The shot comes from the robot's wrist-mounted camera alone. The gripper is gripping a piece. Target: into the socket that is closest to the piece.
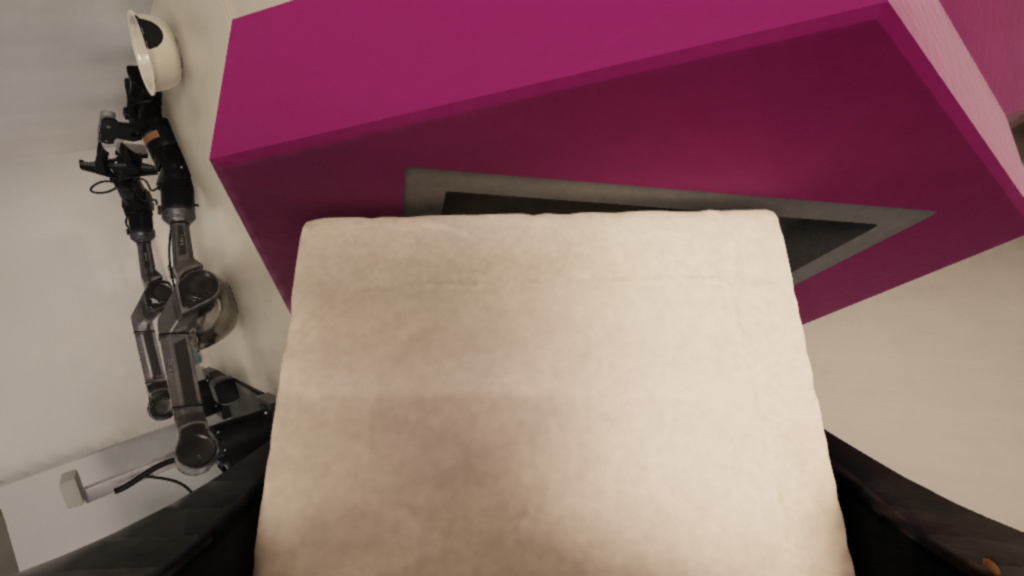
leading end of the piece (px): (534, 299)
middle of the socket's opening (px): (601, 284)
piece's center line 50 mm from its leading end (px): (542, 534)
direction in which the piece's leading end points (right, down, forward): [-0.02, -0.92, 0.39]
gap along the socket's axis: 0.41 cm
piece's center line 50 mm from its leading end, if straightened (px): (542, 533)
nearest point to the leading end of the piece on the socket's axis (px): (602, 301)
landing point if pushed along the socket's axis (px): (534, 282)
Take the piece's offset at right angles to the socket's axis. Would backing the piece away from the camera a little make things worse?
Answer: No
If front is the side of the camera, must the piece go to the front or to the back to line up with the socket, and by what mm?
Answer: To the back, 4.3 mm.
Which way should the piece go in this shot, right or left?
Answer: It should go right.
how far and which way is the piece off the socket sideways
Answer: 15.6 mm left
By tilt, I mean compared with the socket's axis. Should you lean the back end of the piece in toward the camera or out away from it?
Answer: away
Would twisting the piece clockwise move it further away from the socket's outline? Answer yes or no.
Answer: No
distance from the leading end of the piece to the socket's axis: 1.62 cm
